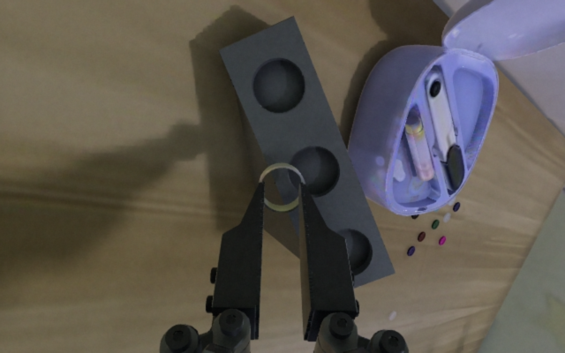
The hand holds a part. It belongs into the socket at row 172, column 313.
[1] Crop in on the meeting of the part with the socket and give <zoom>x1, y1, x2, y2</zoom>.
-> <zoom>200, 80, 370, 250</zoom>
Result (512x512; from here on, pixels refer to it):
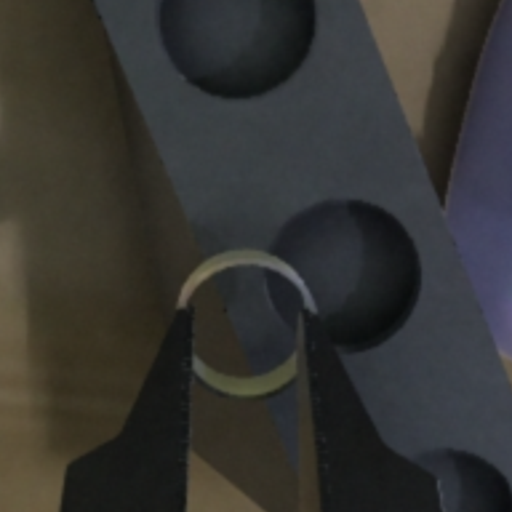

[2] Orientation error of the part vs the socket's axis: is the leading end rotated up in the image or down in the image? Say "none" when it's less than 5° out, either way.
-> none

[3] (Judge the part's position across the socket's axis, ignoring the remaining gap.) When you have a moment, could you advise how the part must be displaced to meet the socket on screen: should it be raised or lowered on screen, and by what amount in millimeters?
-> Raised, 4.5 mm

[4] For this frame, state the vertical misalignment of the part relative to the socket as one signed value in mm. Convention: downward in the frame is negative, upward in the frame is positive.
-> -4.5 mm

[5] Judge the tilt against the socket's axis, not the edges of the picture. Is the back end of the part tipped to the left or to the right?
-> right

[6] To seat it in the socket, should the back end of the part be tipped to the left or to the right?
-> left

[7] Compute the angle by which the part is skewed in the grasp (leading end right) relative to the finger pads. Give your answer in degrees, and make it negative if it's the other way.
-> 0
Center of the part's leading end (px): (244, 317)
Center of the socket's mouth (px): (342, 277)
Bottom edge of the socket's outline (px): (341, 354)
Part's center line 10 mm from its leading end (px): (246, 329)
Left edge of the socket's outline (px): (263, 276)
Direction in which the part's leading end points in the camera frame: [-0.04, -0.14, 0.99]
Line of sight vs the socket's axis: 9°

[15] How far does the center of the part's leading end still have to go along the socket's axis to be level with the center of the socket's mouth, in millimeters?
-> Unclear from nearly end-on: probably 5 to 23 mm. A look from the side would help.
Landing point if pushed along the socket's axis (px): (246, 306)
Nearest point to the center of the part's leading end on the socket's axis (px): (345, 286)
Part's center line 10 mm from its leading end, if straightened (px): (240, 330)
